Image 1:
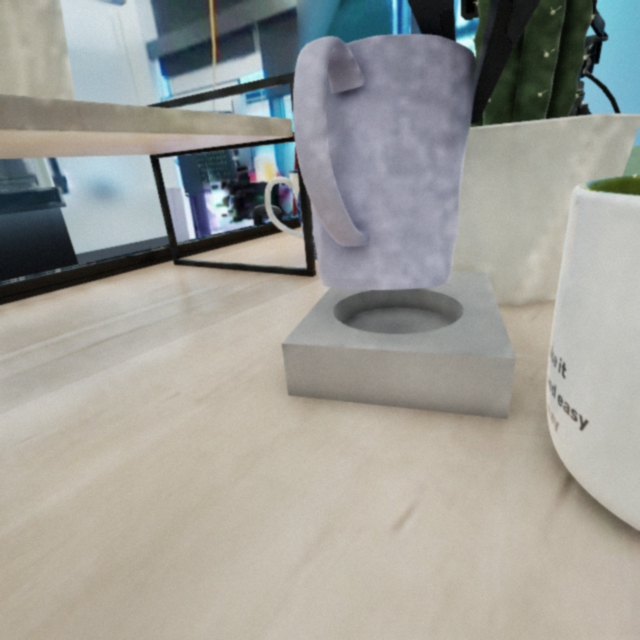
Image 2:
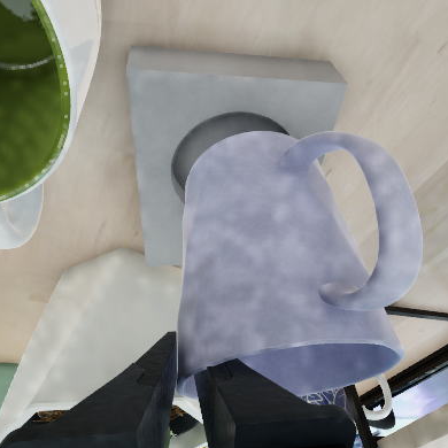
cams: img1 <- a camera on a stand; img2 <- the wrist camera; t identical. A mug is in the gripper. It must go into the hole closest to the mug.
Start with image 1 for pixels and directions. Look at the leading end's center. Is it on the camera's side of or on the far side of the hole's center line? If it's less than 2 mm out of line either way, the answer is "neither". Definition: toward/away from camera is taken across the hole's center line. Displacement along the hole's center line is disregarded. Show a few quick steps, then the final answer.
Image 1: leading end at (383, 281), hole at (396, 307)
Image 2: leading end at (252, 183), hole at (235, 173)
Let g be the gap along the axis, d the offset away from image 1's camera, and s the offset to the right in image 1
s ≈ -6.9 mm
In image 1 it looks 14.1 mm out along the axis: 0.93 g + 0.36 d + 0.01 s = 14.1
In image 2 it looks 6.9 mm out along the axis: 0.58 g + 0.81 d - 0.13 s = 6.9
Solving: g = 17.1 mm, d = -4.8 mm
Final answer: camera's side
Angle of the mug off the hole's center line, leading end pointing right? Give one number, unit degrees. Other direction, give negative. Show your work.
Leading end at (383, 281)
50 mm back along its center line: (383, 185)
If it were straight, that would be at (382, 185)
The difference has a component of 1.2 px right
At about 2.0 px/mm, that's 1.2 / 2.0 = 0.6 mm
Its rear end leans asin(0.6 / 50) = 1° that way, so its leading end points left
Final answer: -1
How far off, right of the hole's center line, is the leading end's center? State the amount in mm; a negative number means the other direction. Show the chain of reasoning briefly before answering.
Leading end at (383, 281), hole at (396, 307)
Gap along the axis ≈ 16.9 mm
Pushed straight in, it lands at (384, 310)
Its miss has a component of 12.3 px left
Scale that way ≈ 1.79 px/mm
Offset = 12.3 / 1.79 = 6.9 mm
Final answer: -6.9
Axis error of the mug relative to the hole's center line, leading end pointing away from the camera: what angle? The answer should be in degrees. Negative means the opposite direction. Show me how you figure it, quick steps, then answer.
If it were straight, the mug would be seen about 73° from end-on
It's seen about 84° from end-on
Its rear end leans 84 - 73 = 11° away from the camera, so its leading end points towards the camera
Final answer: -11
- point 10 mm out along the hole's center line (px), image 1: (396, 290)
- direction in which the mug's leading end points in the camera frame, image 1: [0.03, 0.98, 0.20]
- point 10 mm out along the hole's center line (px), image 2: (237, 184)
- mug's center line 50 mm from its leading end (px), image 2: (267, 265)
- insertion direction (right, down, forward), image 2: [-0.12, -0.73, 0.67]
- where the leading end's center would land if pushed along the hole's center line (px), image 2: (247, 165)
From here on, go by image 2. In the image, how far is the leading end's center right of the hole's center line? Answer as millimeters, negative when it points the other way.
7.6
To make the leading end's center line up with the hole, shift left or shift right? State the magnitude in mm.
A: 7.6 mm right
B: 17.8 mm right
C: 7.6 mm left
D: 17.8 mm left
C
